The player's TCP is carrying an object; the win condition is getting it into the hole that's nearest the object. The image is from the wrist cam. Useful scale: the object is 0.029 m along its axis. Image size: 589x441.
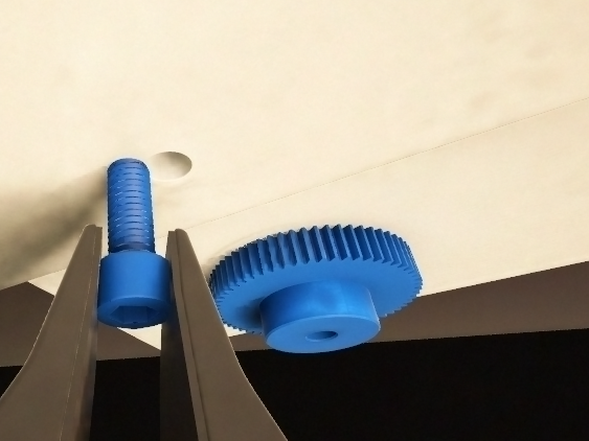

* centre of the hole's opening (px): (167, 167)
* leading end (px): (128, 171)
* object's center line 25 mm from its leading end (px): (133, 293)
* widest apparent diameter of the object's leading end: 43 px
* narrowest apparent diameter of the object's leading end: 26 px
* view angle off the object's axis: 52°
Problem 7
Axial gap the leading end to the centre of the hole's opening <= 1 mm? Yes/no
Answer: yes
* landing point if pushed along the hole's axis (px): (128, 170)
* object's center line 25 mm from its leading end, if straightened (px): (132, 295)
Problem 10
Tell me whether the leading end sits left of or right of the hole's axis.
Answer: left
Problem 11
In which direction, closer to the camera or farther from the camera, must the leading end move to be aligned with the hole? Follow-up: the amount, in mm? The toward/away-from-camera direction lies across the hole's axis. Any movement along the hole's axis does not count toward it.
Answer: closer, 0.2 mm
